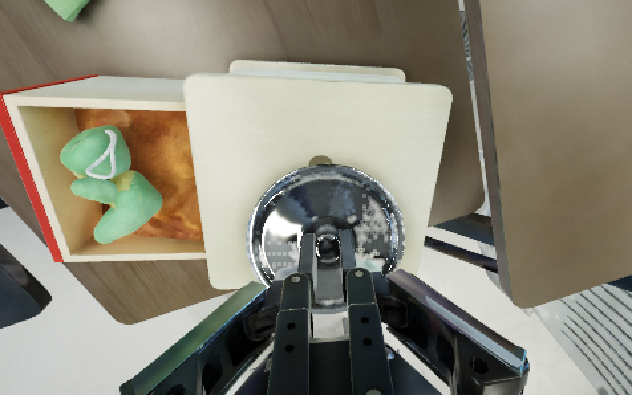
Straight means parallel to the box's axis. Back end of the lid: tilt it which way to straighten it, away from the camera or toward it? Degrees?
Away from the camera, 14.1°

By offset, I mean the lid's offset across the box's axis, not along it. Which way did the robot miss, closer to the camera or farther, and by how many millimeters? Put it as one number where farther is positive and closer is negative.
+22.5 mm

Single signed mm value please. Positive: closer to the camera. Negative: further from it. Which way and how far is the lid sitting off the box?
-22.5
